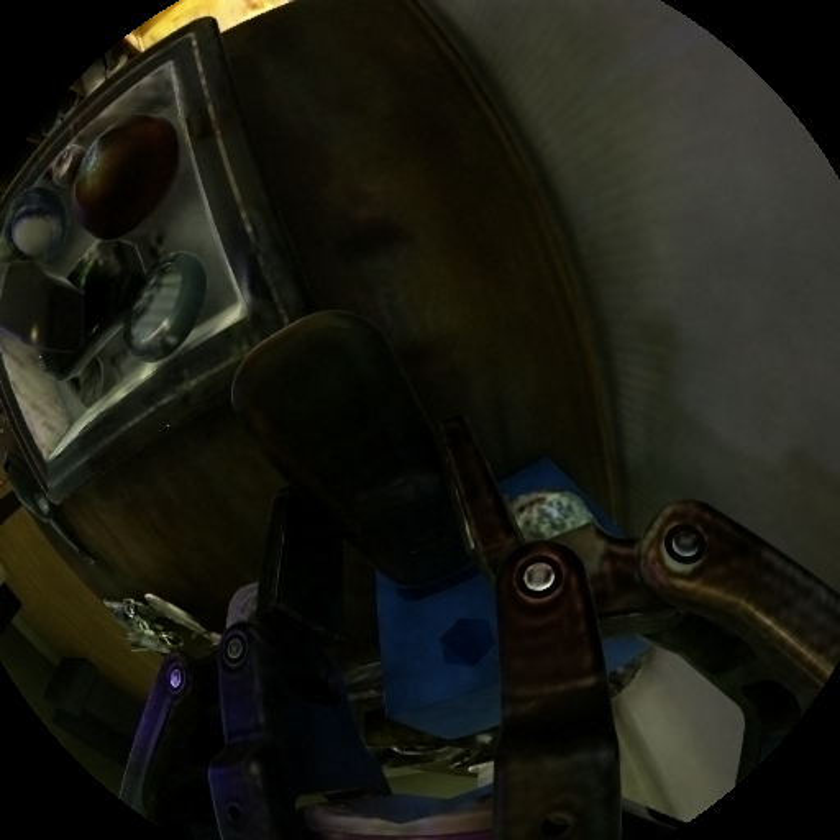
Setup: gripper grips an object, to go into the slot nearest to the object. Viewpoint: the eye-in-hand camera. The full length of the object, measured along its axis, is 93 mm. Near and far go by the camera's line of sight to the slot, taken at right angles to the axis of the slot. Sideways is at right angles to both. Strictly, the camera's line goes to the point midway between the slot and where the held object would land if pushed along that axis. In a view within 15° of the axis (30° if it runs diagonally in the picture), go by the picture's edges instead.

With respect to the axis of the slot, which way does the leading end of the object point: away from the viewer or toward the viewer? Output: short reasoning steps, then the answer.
Leading end at (444, 568)
50 mm back along its center line: (378, 482)
If it were straight, that would be at (370, 462)
The difference has a component of 17.5 px toward the viewer
At about 1.63 px/mm, that's 17.5 / 1.63 = 10.7 mm
Its tail end leans asin(10.7 / 50) = 12° that way, so its leading end points away from the viewer
So: away
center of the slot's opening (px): (445, 569)
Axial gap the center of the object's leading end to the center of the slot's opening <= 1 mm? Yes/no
yes
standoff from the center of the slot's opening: 0.9 mm
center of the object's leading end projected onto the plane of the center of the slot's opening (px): (445, 569)
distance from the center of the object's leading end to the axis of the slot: 0.0 mm
